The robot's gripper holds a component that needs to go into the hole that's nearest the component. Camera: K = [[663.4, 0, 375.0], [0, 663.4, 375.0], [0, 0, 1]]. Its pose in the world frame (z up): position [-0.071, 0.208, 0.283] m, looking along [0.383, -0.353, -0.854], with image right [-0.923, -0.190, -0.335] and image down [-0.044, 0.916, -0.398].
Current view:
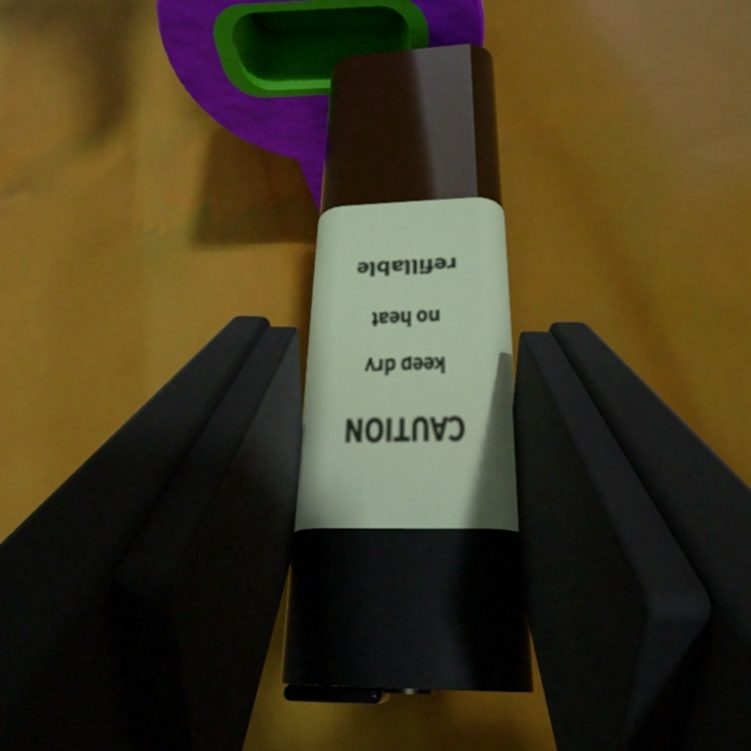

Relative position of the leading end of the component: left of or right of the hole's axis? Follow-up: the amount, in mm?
Right, 14 mm

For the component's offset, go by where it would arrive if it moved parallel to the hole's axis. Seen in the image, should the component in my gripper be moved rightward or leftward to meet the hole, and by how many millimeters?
Leftward, 14 mm

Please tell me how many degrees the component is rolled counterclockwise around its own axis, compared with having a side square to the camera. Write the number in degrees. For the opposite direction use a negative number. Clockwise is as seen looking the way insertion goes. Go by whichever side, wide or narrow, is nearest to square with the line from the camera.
+6

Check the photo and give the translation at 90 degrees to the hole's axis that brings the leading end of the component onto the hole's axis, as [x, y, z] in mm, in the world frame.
[12.7, 2.5, 4.4]

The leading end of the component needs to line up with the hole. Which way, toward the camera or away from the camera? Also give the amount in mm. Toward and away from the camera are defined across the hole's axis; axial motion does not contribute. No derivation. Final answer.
Away, 1 mm

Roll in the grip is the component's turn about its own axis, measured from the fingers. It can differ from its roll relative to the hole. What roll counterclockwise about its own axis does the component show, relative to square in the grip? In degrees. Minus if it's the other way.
+6

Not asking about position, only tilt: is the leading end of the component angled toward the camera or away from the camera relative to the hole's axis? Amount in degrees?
Toward, 1 deg

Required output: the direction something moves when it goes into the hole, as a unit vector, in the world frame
[0.19, -0.98, 0.00]

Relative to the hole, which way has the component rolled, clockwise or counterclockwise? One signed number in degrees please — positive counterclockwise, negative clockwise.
+5

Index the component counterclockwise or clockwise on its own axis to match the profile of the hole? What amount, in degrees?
Clockwise, 5 deg

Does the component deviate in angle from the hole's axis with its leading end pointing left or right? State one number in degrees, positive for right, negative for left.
+1

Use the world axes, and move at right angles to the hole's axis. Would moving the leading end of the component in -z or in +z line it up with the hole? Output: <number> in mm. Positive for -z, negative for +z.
-4
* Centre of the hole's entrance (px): x=322, y=50
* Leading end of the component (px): x=412, y=80
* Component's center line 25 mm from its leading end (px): x=411, y=217
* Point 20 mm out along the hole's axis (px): x=317, y=150
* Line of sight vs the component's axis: 42 deg
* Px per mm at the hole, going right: 6.5

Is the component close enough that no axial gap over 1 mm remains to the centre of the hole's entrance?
No
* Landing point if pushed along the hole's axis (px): x=411, y=50
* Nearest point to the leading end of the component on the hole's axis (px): x=321, y=81
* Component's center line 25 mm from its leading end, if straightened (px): x=415, y=215
